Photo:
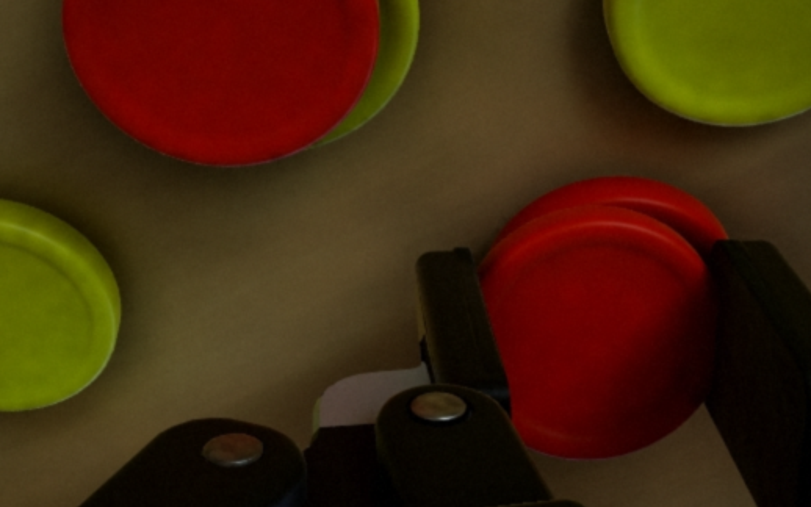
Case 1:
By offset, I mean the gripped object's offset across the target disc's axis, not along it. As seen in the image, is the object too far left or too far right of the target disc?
Too far left

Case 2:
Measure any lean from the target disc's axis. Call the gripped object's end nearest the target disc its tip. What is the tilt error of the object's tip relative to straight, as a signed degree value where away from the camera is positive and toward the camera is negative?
+15°

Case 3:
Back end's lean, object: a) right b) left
a
